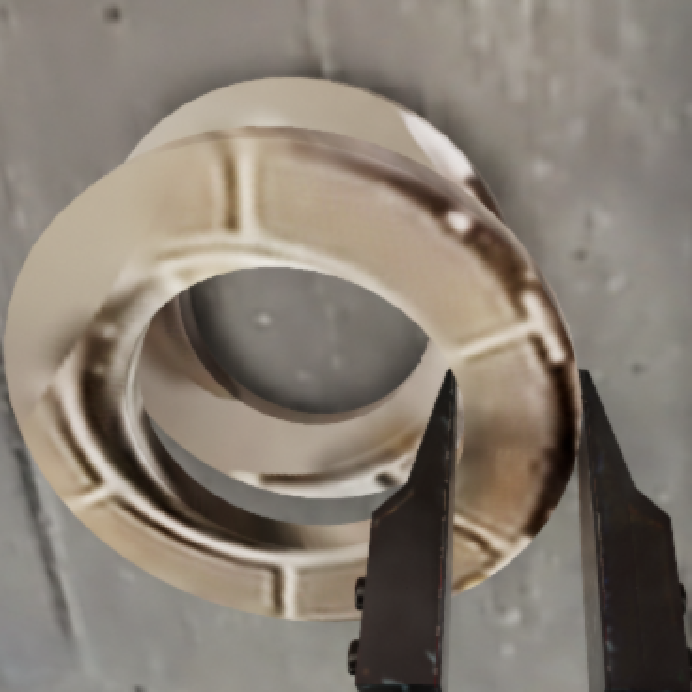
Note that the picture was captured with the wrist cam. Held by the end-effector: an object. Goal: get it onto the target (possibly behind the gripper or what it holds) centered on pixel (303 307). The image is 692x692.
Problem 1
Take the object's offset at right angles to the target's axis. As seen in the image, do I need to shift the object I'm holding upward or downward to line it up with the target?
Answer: upward
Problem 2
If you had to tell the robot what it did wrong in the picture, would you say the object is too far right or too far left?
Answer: I'd say it's too far right.
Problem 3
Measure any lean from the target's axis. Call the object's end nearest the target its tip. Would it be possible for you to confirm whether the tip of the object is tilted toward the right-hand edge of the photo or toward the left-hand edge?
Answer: It is tilted toward the left-hand edge.
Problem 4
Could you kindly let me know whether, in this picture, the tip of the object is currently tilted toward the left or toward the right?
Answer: The tip is tilted toward the left.
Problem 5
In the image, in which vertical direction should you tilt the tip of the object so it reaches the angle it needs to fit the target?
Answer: Down
